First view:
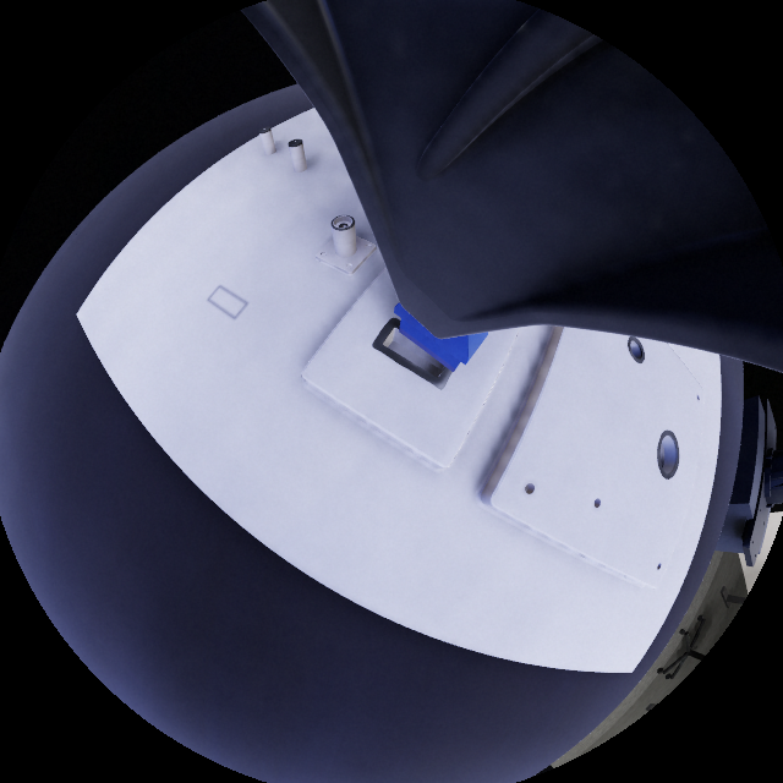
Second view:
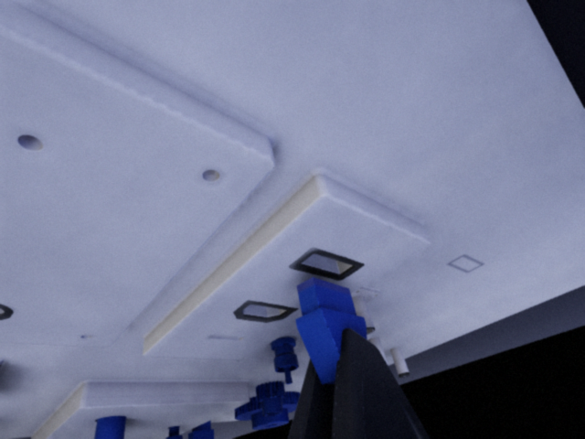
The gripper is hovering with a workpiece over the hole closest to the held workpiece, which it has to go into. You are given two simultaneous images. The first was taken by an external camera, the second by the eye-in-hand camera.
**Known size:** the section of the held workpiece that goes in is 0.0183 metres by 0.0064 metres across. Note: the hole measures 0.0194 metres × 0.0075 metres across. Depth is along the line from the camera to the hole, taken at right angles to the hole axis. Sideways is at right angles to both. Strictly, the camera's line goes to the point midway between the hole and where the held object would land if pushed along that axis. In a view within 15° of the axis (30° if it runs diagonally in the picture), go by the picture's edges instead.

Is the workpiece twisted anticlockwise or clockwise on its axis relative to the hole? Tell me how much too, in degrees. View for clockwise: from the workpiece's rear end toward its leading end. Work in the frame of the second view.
Clockwise, 7°
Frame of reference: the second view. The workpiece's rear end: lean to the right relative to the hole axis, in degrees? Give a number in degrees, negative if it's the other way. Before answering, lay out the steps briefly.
Leading end at (324, 287)
10 mm back along its center line: (331, 319)
If it were straight, that would be at (332, 318)
The difference has a component of 0.5 px to the left
At about 3.49 px/mm, that's 0.5 / 3.49 = 0.1 mm
Its rear end leans asin(0.1 / 10) = 1° that way, so its leading end points to the right
Final answer: -1
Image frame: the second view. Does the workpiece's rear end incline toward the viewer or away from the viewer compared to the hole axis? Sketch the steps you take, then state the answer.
If it were straight, the workpiece would be seen about 65° from end-on
It's seen about 69° from end-on
Its rear end leans 69 - 65 = 4° away from the viewer, so its leading end points toward the viewer
Final answer: Away
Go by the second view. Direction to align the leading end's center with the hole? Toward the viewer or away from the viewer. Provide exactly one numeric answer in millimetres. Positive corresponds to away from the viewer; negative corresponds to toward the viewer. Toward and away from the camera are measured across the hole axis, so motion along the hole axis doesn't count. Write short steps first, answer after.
The second view: leading end at (324, 287), hole at (328, 265)
The first view: leading end at (432, 343), hole at (416, 351)
Let g be the gap along the axis, d the offset away from the second view's camera, and s the offset to the right in the second view
s ≈ -2.9 mm
In the second view it looks 5.9 mm out along the axis: 0.88 g + 0.47 d + 0.01 s = 5.9
In the first view it looks 3.4 mm across the axis (right is positive): -0.62 d - 0.78 s = 3.4
Solving: g = 7.7 mm, d = -1.8 mm
Final answer: 1.8
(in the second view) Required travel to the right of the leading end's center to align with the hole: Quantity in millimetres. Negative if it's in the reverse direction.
2.9
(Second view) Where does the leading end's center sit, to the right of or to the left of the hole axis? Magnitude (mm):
Left, 2.9 mm
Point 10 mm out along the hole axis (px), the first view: (421, 336)
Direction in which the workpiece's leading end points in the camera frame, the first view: [-0.05, 0.30, 0.95]
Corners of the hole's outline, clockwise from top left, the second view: (298, 265), (314, 253), (356, 266), (340, 276)
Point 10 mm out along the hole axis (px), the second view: (335, 294)
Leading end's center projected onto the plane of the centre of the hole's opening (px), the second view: (318, 265)
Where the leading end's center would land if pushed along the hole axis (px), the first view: (427, 354)
